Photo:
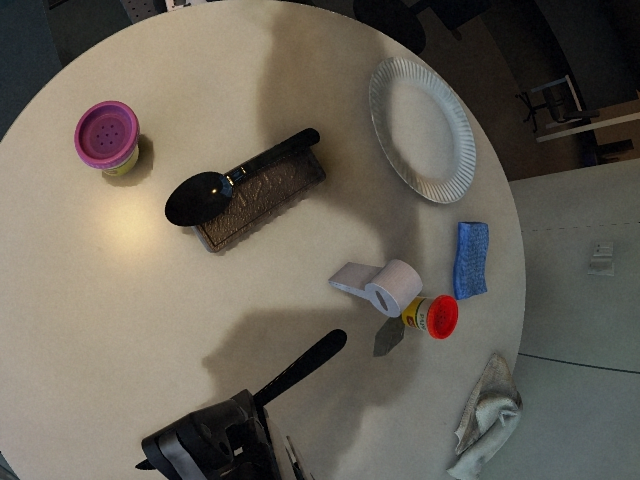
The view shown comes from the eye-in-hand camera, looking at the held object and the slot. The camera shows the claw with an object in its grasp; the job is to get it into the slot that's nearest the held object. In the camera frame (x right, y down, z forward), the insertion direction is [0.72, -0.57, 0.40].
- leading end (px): (345, 333)
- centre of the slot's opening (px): (381, 300)
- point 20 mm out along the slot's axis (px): (365, 317)
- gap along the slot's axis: 42.9 mm
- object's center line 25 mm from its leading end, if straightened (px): (320, 356)
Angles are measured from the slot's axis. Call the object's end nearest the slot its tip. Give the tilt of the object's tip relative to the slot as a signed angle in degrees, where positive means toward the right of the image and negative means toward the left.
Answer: +4°
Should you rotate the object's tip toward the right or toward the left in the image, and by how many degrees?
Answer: Toward the left, 4°
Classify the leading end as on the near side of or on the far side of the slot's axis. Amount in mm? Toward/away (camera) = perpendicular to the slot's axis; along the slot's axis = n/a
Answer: near side, 9.4 mm
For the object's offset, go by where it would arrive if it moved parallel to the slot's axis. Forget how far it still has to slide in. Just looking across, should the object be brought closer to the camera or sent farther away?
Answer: farther away
